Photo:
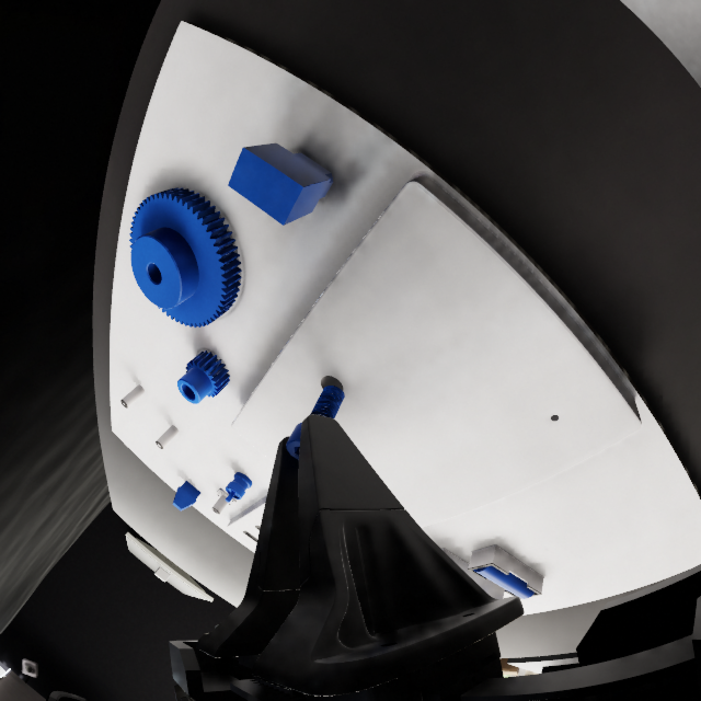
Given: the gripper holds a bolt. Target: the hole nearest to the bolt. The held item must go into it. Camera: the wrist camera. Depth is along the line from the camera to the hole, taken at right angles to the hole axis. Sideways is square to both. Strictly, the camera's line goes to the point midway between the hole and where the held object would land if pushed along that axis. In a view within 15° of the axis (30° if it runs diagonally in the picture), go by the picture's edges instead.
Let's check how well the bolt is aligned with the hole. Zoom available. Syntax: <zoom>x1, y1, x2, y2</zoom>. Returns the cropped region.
<zoom>300, 340, 410, 450</zoom>
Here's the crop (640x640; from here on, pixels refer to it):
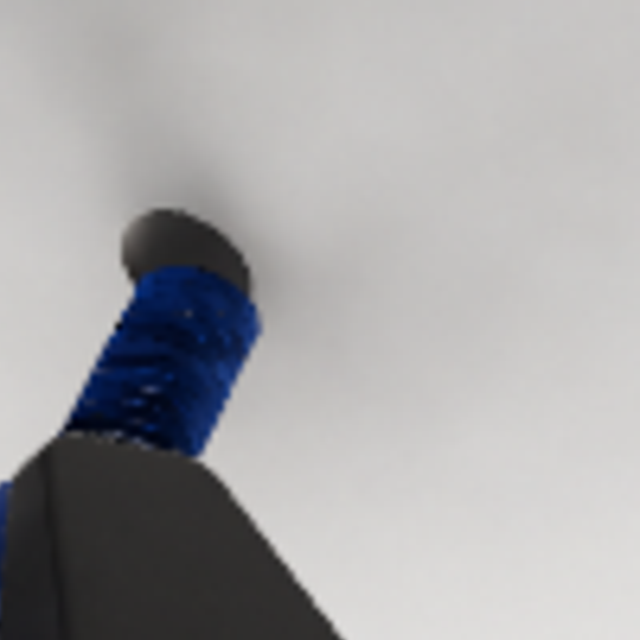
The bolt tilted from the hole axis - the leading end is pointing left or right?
left
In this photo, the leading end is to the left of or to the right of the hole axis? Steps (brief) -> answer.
Leading end at (198,309), hole at (184,269)
Gap along the axis ≈ 2.1 mm
Pushed straight in, it lands at (212,288)
Its miss has a component of 34.5 px right
Scale that way ≈ 15.89 px/mm
Offset = 34.5 / 15.89 = 2.2 mm
So: right
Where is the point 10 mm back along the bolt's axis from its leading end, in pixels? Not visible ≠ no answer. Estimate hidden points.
(141,423)
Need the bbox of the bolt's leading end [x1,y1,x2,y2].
[137, 260, 261, 355]
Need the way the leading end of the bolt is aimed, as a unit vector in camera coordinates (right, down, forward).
[0.31, -0.60, 0.74]
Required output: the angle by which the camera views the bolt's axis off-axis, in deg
50
